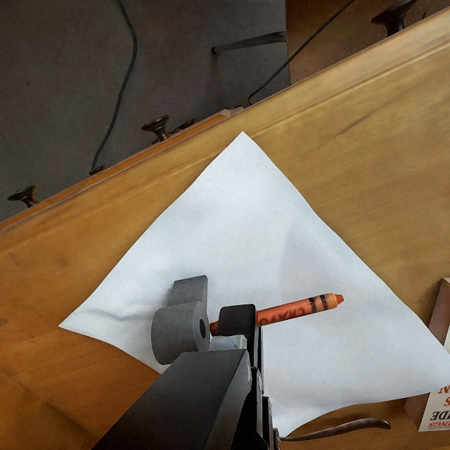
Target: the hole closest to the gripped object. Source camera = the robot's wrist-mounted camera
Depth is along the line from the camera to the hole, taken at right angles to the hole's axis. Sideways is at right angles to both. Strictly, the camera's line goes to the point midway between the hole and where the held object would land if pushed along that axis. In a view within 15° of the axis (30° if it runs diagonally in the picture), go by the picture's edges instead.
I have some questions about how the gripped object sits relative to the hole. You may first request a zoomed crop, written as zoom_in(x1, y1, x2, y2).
zoom_in(140, 280, 240, 380)
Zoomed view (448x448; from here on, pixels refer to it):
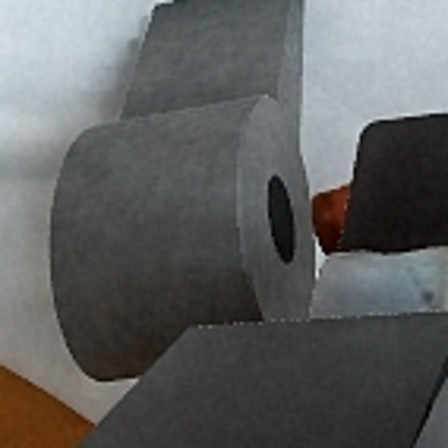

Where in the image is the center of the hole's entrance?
(281, 219)

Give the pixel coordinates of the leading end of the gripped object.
(320, 226)

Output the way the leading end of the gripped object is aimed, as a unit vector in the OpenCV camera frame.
[-0.96, 0.27, 0.09]

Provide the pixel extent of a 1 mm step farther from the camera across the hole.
2.1

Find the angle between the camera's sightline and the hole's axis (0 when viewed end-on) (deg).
73 degrees

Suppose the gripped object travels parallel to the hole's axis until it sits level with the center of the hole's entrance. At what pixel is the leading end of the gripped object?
(275, 234)

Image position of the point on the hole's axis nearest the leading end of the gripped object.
(325, 211)

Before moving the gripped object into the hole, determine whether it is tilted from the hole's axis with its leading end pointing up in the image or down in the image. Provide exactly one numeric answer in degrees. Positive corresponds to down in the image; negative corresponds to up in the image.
+4

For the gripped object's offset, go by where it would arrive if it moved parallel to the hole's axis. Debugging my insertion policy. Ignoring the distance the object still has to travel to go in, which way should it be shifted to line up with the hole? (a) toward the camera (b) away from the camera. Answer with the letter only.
b

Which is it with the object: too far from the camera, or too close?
Too close to the camera, 3.7 mm.
